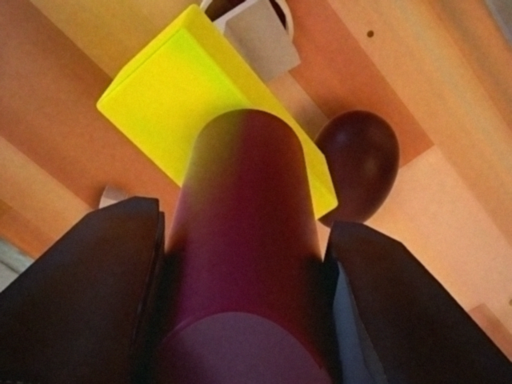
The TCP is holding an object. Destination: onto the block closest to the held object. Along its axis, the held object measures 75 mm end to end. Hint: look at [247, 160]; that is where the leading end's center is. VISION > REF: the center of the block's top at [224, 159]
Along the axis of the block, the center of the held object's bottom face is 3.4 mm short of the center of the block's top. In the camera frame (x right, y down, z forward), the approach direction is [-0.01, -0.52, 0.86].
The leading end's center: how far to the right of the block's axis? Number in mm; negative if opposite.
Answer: 5.6

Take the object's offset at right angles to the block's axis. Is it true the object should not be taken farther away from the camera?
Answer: No

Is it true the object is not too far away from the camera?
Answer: Yes

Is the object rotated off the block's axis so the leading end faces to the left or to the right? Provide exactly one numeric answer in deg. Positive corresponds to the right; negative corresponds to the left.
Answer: 1

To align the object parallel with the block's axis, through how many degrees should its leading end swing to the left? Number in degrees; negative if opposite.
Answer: 1

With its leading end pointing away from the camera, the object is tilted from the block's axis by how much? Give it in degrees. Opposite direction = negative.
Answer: 0

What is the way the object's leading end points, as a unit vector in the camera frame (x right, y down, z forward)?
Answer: [0.01, -0.52, 0.85]

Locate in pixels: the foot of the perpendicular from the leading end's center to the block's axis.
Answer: [223, 166]

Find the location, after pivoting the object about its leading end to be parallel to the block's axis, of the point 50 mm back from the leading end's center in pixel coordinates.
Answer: [247, 313]

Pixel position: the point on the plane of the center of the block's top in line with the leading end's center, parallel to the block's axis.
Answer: [247, 153]
